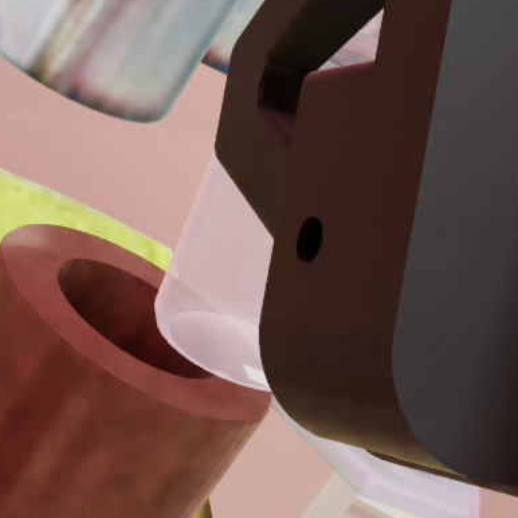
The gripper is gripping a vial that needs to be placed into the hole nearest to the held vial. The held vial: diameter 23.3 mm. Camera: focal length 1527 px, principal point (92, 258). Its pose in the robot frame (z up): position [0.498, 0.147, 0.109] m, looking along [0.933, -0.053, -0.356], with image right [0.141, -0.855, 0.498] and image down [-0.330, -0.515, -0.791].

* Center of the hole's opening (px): (140, 316)
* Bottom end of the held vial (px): (235, 348)
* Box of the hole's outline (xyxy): [57, 258, 221, 379]
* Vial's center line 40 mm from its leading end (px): (357, 59)
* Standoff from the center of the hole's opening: 3.5 mm
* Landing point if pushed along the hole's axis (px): (220, 369)

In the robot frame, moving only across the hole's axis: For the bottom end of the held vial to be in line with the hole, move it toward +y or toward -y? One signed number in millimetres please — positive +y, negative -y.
12.2

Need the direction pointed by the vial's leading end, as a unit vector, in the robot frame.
[0.03, -0.19, -0.98]

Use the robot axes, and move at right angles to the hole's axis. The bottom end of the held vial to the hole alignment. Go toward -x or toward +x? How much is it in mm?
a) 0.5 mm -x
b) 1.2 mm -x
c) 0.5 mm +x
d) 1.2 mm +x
d

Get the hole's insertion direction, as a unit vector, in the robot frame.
[0.00, 0.00, -1.00]
